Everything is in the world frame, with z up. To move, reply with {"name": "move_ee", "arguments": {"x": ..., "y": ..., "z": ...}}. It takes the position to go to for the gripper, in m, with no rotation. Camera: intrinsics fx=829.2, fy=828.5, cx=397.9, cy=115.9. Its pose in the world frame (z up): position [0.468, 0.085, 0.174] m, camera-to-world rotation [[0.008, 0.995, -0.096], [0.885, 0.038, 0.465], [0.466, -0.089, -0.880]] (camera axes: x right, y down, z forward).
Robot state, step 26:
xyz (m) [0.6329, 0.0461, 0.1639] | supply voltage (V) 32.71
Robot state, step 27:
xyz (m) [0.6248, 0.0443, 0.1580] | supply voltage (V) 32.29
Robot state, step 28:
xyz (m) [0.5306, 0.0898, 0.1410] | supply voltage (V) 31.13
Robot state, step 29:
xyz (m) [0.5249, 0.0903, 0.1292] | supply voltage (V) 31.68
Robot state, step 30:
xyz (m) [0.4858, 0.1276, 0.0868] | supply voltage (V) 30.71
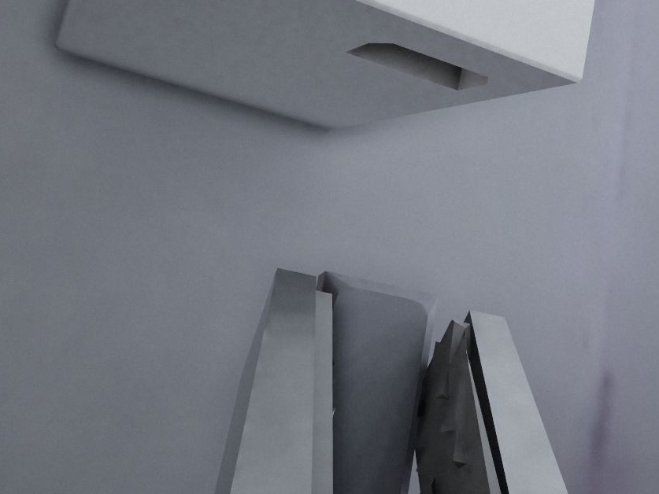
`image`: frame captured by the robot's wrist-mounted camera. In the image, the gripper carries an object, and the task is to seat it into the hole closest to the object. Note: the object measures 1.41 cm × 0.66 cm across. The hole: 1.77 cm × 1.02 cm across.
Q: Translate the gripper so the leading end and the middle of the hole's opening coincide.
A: {"name": "move_ee", "arguments": {"x": 0.4585, "y": 0.1347, "z": 0.0852}}

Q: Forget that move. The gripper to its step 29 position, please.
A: {"name": "move_ee", "arguments": {"x": 0.5249, "y": 0.0903, "z": 0.1292}}

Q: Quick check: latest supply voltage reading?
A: 30.71 V
